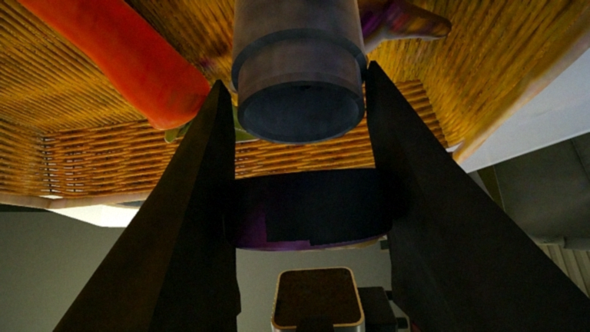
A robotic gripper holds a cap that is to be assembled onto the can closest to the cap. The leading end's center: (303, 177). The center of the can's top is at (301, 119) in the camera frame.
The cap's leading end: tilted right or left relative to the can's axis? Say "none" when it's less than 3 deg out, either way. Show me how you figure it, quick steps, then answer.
Leading end at (303, 177)
10 mm back along its center line: (305, 210)
If it were straight, that would be at (304, 209)
The difference has a component of 1.1 px right
At about 3.32 px/mm, that's 1.1 / 3.32 = 0.3 mm
Its rear end leans asin(0.3 / 10) = 2° that way, so its leading end points left
So: none
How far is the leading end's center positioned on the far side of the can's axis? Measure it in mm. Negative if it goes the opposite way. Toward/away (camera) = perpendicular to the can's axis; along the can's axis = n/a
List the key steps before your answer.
Leading end at (303, 177), can at (301, 119)
Gap along the axis ≈ 18.2 mm
Pushed straight on, it lands at (300, 124)
Its miss has a component of 5.2 px away from the camera
Scale that way ≈ 1.46 px/mm
Offset = 5.2 / 1.46 = 3.6 mm
So: 3.6
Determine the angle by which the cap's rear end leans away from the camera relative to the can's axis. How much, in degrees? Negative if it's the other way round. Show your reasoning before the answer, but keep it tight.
Leading end at (303, 177)
10 mm back along its center line: (305, 210)
If it were straight, that would be at (304, 209)
The difference has a component of 1.2 px away from the camera
At about 0.54 px/mm, that's 1.2 / 0.54 = 2.2 mm
Its rear end leans asin(2.2 / 10) = 13° that way, so its leading end points toward the camera
So: 13
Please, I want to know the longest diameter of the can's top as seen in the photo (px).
129
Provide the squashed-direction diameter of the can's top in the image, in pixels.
64
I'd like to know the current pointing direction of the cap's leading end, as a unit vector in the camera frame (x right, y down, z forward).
[-0.08, -0.99, 0.10]
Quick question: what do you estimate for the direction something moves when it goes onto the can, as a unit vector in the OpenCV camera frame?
[-0.04, -0.95, 0.32]
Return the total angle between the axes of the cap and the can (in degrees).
13
